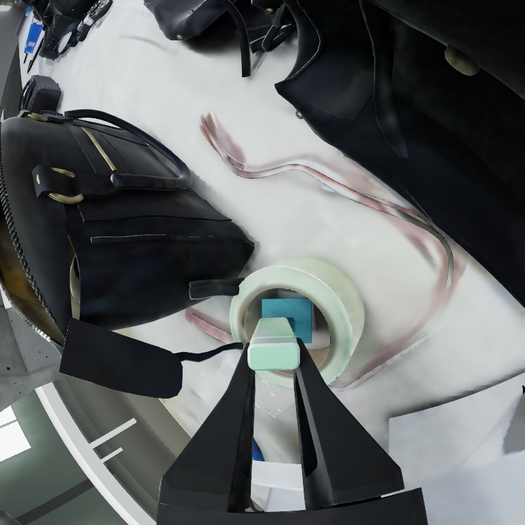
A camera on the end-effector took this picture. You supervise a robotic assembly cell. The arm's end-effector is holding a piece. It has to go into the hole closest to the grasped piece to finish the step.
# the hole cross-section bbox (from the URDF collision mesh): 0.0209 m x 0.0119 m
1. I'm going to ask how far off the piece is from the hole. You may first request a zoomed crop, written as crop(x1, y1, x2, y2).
crop(220, 290, 320, 390)
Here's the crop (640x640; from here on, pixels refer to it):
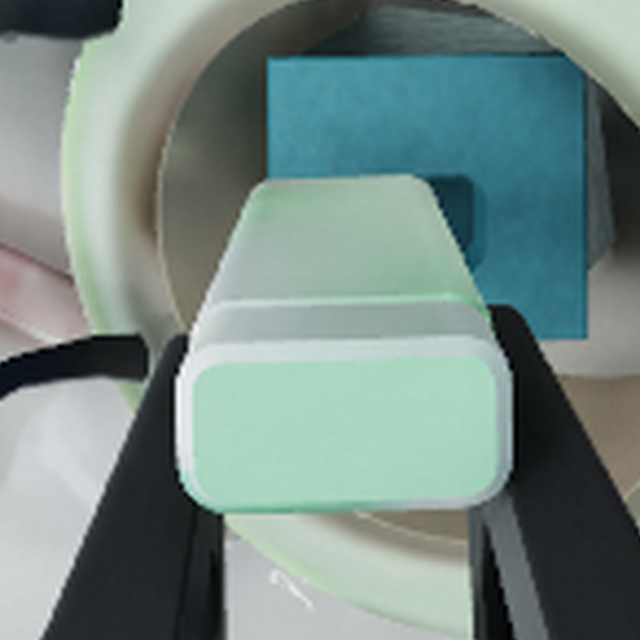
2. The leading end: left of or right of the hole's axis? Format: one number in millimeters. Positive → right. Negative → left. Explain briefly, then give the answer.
Leading end at x=341, y=226, hole at x=400, y=225
Gap along the axis ≈ 21.0 mm
Pushed straight in, it lands at x=342, y=214
Its miss has a component of 57.5 px left
Scale that way ≈ 8.34 px/mm
Offset = 57.5 / 8.34 = 6.9 mm
Answer: -6.9
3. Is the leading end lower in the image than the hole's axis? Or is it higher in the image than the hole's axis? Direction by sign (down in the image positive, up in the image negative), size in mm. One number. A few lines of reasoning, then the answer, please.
Leading end at x=341, y=226, hole at x=400, y=225
Gap along the axis ≈ 21.0 mm
Pushed straight in, it lands at x=342, y=214
Its miss has a component of 11.7 px up in the image
Scale that way ≈ 8.2 px/mm
Offset = 11.7 / 8.2 = 1.4 mm
Answer: -1.4
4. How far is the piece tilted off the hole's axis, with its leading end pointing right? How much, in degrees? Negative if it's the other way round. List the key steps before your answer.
Leading end at x=341, y=226
50 mm back along its center line: x=342, y=313
If it were straight, that would be at x=335, y=271
The difference has a component of 7.0 px right
At about 12.67 px/mm, that's 7.0 / 12.67 = 0.6 mm
Its back end leans asin(0.6 / 50) = 1° that way, so its leading end points left
Answer: -1
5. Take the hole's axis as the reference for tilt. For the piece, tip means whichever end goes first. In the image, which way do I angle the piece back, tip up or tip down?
Tip down
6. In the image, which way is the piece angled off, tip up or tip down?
Tip up
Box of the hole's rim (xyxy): [312, 175, 487, 275]
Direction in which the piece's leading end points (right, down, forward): [0.04, 0.09, 0.99]
